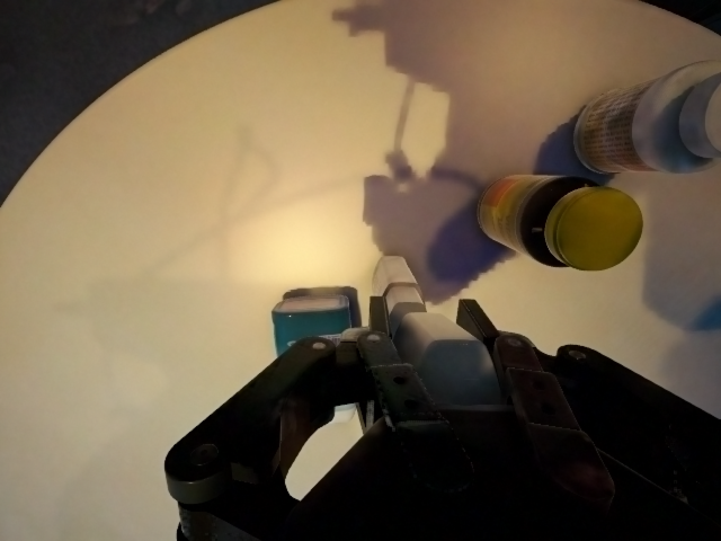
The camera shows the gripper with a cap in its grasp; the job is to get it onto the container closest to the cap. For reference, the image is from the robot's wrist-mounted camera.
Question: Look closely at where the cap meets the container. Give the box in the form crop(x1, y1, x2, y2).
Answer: crop(280, 230, 500, 450)
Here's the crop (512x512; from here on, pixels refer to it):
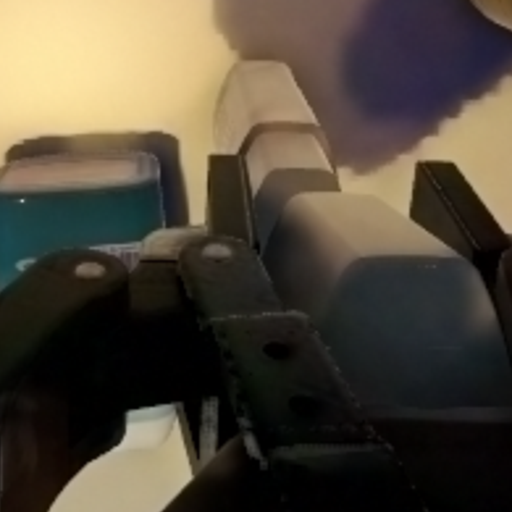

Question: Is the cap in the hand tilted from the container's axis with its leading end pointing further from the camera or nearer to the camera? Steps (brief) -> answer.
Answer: If it were straight, the cap would be seen about 31° from end-on
It's seen about 22° from end-on
Its rear end leans 31 - 22 = 9° nearer to the camera, so its leading end points further from the camera
Answer: Further

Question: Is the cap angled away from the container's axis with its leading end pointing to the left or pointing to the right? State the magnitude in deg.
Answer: Left, 6 degrees

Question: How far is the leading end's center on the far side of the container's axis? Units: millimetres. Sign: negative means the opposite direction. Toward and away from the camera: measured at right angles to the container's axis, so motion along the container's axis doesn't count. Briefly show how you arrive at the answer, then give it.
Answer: Leading end at (331, 318), container at (296, 252)
Gap along the axis ≈ 37.9 mm
Pushed straight on, it lands at (302, 230)
Its miss has a component of 20.0 px nearer to the camera
Scale that way ≈ 4.13 px/mm
Offset = 20.0 / 4.13 = 4.8 mm
Answer: -4.8

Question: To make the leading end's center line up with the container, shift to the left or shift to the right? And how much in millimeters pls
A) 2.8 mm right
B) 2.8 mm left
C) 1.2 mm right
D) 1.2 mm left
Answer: B

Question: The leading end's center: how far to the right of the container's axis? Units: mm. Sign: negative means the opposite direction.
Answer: +2.8
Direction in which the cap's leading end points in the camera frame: [-0.05, -0.07, 1.00]
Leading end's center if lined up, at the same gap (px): (323, 345)
